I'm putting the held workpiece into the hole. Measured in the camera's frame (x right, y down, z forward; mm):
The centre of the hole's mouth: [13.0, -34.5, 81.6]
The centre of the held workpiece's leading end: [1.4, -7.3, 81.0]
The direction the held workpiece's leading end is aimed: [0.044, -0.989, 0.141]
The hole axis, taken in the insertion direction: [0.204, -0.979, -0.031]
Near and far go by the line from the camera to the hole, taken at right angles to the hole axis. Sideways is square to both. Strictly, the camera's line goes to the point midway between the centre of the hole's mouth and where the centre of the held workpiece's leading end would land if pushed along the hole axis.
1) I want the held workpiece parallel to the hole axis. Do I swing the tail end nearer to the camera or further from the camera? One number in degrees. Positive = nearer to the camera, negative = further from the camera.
-9.7

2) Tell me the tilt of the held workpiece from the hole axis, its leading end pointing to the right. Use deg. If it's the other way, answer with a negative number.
-9.5

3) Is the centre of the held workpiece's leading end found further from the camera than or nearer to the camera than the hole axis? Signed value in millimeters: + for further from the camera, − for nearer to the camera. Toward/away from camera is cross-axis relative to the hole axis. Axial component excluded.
-1.7

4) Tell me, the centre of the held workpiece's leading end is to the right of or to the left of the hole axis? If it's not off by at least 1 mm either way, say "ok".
Left
